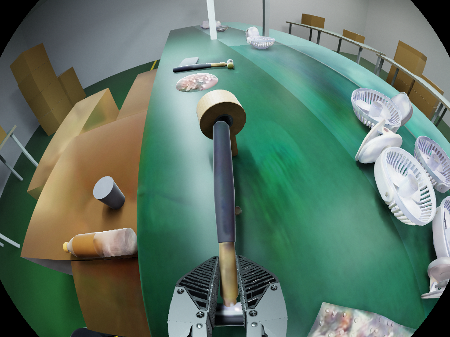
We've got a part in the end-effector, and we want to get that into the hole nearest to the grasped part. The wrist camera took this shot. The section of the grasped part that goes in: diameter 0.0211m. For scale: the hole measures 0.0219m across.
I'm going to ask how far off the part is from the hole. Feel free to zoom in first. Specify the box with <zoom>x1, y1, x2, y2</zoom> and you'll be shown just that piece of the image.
<zoom>180, 90, 280, 190</zoom>
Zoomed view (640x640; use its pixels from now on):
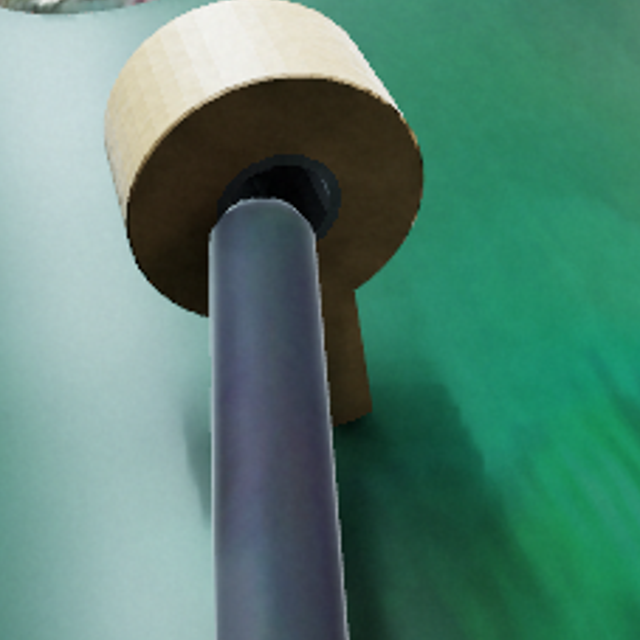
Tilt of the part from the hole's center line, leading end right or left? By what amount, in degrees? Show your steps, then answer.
Leading end at [261, 227]
50 mm back along its center line: [270, 424]
If it were straight, that would be at [328, 392]
The difference has a component of 66.5 px left
At about 5.64 px/mm, that's 66.5 / 5.64 = 11.8 mm
Its rear end leans asin(11.8 / 50) = 14° that way, so its leading end points right
Final answer: right, 14°
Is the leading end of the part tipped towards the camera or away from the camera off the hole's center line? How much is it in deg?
towards, 5°
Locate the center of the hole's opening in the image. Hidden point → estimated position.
[279, 208]
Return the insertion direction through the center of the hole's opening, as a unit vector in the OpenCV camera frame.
[-0.25, -0.75, 0.61]
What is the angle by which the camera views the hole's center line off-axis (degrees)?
38°
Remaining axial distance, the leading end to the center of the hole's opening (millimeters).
5.1 mm
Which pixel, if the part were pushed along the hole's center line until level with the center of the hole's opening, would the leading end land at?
[255, 213]
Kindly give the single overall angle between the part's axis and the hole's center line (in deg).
14°
